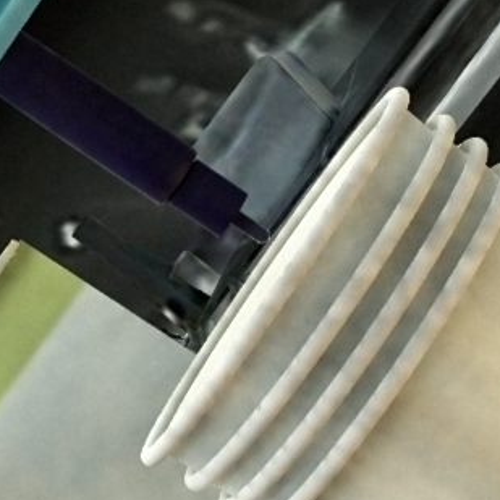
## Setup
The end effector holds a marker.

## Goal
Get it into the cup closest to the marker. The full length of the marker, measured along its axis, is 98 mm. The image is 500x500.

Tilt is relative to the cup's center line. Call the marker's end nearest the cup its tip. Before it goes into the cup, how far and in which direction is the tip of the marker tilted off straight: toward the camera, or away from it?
3° away from the camera

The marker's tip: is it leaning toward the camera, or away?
away

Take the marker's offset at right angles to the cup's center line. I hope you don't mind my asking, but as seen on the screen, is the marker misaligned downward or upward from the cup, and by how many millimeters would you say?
Upward, 4 mm
